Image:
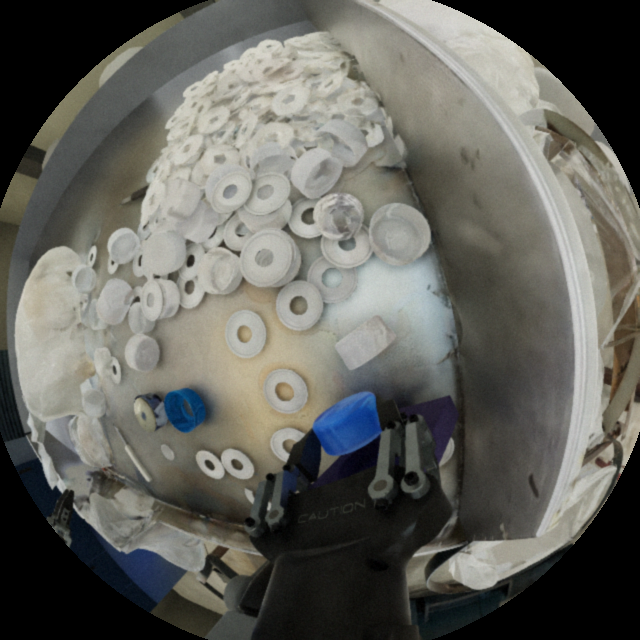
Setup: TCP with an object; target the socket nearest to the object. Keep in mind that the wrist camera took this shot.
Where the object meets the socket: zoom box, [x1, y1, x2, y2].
[310, 370, 450, 510]
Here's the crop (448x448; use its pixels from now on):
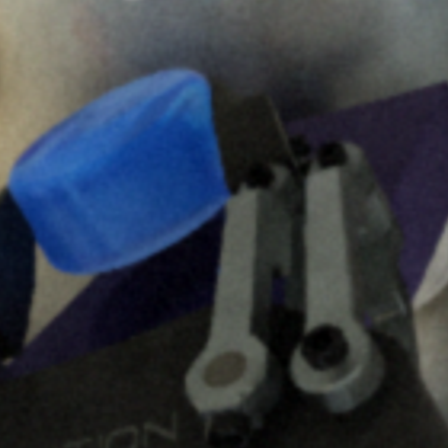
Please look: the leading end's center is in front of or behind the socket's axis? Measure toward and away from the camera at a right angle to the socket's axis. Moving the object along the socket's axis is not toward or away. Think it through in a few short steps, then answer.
Leading end at x=148, y=202, socket at x=198, y=288
Gap along the axis ≈ 18.7 mm
Pushed straight in, it lands at x=183, y=256
Its miss has a component of 35.3 px away from the viewer
Scale that way ≈ 1.85 px/mm
Offset = 35.3 / 1.85 = 19.1 mm
Final answer: Behind
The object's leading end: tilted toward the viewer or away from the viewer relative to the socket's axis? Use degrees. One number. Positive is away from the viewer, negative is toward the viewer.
0
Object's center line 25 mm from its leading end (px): x=100, y=124
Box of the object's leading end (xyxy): [47, 137, 252, 275]
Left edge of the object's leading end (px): x=48, y=258
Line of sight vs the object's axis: 68 degrees
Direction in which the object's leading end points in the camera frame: [0.50, 0.86, -0.11]
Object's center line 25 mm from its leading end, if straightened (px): x=99, y=125
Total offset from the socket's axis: 19.2 mm
